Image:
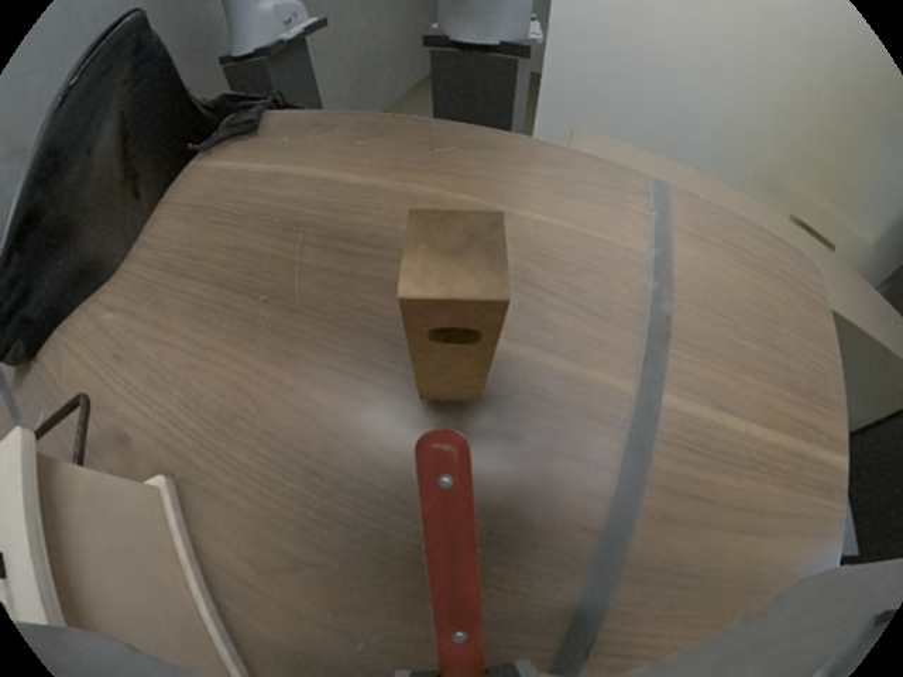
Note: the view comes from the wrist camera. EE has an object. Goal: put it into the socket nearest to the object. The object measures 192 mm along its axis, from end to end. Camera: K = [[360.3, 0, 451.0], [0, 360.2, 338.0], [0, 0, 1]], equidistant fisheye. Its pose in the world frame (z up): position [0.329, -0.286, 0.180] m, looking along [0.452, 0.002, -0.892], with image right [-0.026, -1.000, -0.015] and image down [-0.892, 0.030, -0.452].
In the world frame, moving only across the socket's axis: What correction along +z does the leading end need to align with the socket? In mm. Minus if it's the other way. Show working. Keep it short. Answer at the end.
Move right ≈ 3.7 mm, along [-0.05, -1.00, -0.03]
Move farther from the camera ≈ -5.8 mm, along [0.00, 0.03, -1.00]
z: 3.7 × -0.03 + -5.8 × -1.0 = 5.7 mm
=> 5.7

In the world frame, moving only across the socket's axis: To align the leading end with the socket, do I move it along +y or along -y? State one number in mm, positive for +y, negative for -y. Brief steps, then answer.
Move right ≈ 3.7 mm, along [-0.05, -1.00, -0.03]
Move farther from the camera ≈ -5.8 mm, along [0.00, 0.03, -1.00]
y: 3.7 × -1.0 + -5.8 × 0.03 = -3.9 mm
=> -3.9

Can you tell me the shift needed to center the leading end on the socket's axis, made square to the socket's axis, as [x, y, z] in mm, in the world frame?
[-0.2, -3.9, 5.7]

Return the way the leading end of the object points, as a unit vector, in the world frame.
[1.00, 0.06, 0.03]

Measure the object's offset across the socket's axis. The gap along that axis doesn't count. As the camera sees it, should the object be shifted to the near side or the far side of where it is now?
the near side

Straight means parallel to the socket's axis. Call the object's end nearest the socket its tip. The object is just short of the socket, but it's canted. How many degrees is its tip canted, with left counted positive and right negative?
+6°

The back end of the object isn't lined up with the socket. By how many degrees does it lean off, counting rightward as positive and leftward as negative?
+6°

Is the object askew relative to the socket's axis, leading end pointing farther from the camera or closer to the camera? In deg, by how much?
closer, 1 deg

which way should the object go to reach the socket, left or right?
right

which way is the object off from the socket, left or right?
left
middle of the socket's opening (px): [454, 335]
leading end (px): [440, 429]
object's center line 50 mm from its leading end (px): [453, 586]
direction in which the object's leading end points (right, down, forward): [-0.08, -0.90, 0.43]
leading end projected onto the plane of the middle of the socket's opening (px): [443, 343]
